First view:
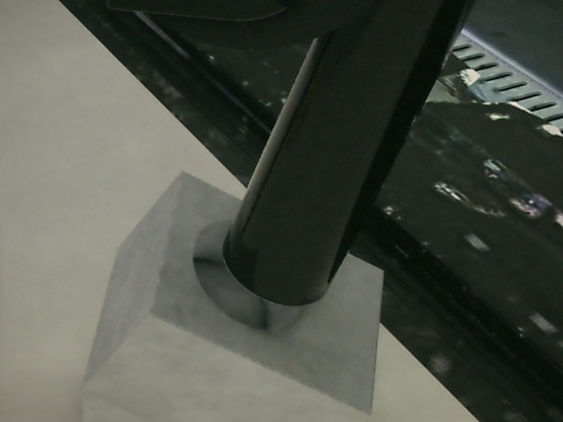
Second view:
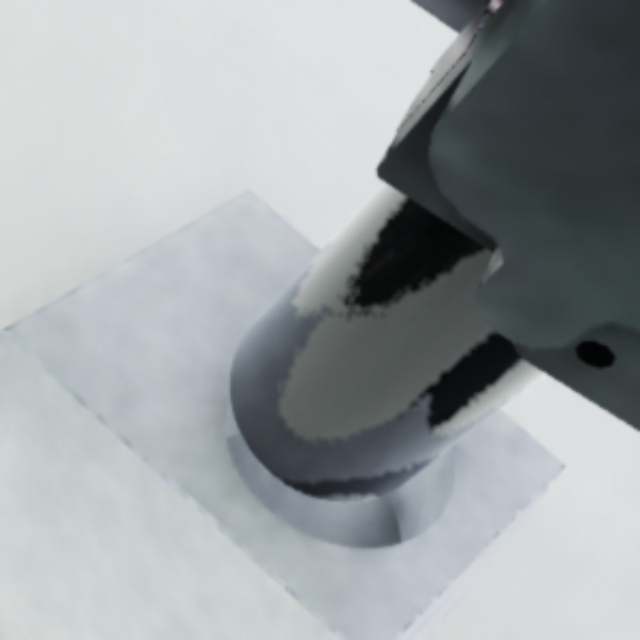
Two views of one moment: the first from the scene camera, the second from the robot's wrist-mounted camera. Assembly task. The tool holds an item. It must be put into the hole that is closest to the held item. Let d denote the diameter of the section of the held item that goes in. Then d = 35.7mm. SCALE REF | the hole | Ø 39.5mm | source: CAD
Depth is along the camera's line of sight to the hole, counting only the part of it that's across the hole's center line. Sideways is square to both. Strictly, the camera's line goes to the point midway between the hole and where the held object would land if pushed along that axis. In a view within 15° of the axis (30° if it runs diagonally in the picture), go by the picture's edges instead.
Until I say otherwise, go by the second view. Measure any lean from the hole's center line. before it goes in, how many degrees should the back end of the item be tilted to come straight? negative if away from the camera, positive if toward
-13.2°
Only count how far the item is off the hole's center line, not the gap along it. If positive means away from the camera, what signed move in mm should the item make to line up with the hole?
-0.8 mm
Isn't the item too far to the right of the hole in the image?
No
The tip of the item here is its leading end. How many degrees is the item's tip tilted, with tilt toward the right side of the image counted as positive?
-8.7°
